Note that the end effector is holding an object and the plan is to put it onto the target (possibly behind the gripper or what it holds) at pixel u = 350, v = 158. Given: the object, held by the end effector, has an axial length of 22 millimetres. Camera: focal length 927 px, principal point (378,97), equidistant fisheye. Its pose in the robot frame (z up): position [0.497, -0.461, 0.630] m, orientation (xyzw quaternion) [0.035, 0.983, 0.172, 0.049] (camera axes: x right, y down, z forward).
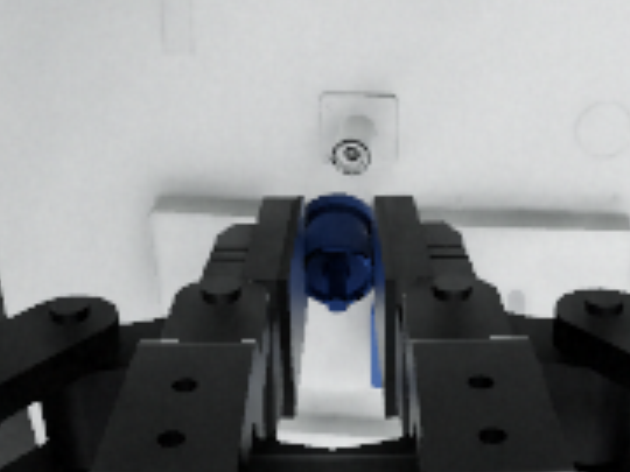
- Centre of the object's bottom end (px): (337,224)
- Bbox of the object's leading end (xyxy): [297, 191, 376, 256]
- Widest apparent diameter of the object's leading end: 80 px
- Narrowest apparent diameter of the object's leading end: 64 px
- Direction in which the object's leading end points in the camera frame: [-0.03, -0.47, 0.88]
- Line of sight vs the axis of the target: 25°
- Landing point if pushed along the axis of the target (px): (358,146)

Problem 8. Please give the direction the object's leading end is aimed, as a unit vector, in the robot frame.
[0.10, -0.15, -0.98]

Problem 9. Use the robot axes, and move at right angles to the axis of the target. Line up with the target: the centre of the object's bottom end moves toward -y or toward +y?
+y

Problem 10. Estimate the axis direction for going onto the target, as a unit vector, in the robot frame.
[0.00, 0.00, -1.00]

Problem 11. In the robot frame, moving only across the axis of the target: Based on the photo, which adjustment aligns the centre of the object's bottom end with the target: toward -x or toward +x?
+x

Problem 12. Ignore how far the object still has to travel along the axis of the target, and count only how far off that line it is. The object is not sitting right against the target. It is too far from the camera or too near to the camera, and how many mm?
Too near to the camera, by 3.2 mm.

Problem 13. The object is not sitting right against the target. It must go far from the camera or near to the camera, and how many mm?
Far from the camera, by 3.2 mm.

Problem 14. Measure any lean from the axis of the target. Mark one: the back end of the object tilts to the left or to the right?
right
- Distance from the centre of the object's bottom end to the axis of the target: 3.3 mm
